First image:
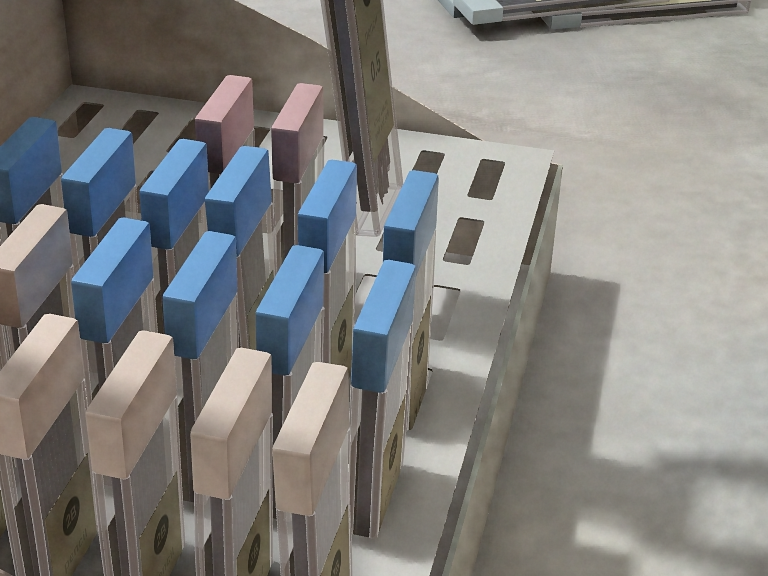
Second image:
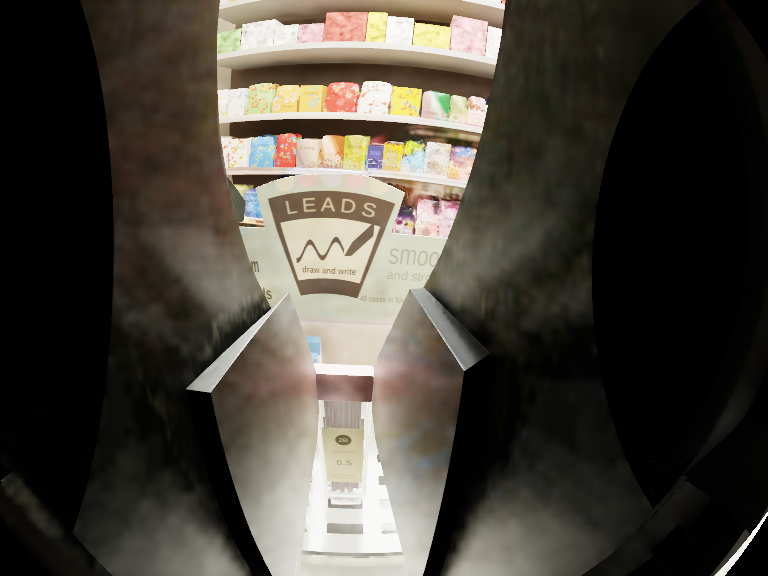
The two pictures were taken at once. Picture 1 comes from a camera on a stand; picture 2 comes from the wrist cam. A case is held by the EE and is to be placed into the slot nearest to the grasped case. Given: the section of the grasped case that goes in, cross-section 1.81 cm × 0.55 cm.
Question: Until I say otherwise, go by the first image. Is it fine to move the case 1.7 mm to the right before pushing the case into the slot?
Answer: No. That move goes the wrong way. Tilt the case's tail end 7.2° to the right, pivoting on its lower end. Shift the case 1.7 mm to the left. Then push it straight in.
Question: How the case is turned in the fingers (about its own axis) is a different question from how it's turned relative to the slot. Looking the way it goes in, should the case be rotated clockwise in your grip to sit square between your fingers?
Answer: No
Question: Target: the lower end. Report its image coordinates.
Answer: (378, 211)
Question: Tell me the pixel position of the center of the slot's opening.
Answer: (367, 300)
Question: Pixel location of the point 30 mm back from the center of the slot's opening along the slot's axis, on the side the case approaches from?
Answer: (370, 166)
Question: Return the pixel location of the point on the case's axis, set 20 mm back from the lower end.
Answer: (367, 115)
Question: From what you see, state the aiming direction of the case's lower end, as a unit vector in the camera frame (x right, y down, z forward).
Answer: [0.10, 0.82, 0.56]
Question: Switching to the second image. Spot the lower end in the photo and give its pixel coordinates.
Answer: (345, 492)
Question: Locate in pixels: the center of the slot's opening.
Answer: (345, 503)
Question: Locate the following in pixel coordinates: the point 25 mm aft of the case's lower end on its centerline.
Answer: (344, 463)
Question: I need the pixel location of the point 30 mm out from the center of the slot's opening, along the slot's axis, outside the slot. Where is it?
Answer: (344, 481)
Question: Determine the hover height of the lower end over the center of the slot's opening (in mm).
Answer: 20.4
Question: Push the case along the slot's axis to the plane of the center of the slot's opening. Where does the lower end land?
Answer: (345, 506)
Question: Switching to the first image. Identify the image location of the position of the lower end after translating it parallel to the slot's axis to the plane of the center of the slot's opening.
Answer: (376, 300)
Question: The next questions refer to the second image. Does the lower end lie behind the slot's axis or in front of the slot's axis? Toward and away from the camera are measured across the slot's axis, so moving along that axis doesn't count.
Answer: in front
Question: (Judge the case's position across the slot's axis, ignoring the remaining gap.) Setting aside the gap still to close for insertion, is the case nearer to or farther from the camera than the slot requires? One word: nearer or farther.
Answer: nearer
